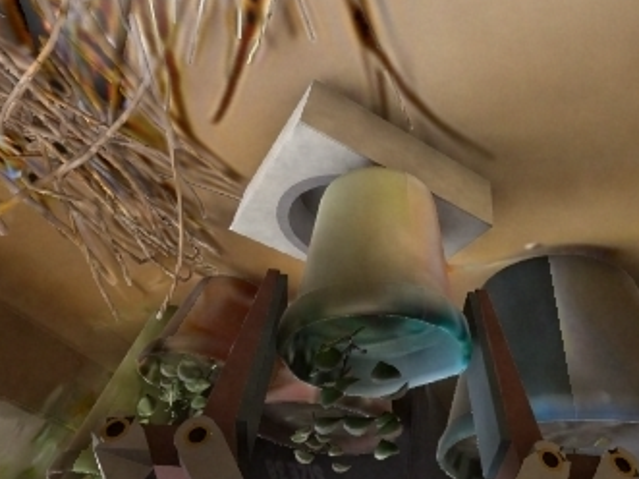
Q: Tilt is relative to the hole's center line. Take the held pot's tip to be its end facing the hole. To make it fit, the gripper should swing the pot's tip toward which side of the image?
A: Right

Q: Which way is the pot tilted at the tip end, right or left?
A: Left

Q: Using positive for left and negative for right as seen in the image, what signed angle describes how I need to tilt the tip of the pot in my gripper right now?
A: -5°

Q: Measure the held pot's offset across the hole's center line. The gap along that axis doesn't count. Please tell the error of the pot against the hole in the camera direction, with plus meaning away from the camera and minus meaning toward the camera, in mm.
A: -23 mm

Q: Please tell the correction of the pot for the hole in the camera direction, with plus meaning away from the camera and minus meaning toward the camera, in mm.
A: +23 mm

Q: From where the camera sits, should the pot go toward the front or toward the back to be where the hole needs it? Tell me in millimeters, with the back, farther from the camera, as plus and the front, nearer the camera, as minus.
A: +23 mm

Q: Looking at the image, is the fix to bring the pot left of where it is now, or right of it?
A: The fix is to bring it left.

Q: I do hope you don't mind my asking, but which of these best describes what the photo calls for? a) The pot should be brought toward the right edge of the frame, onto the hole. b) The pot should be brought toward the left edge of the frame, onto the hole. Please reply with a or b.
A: b
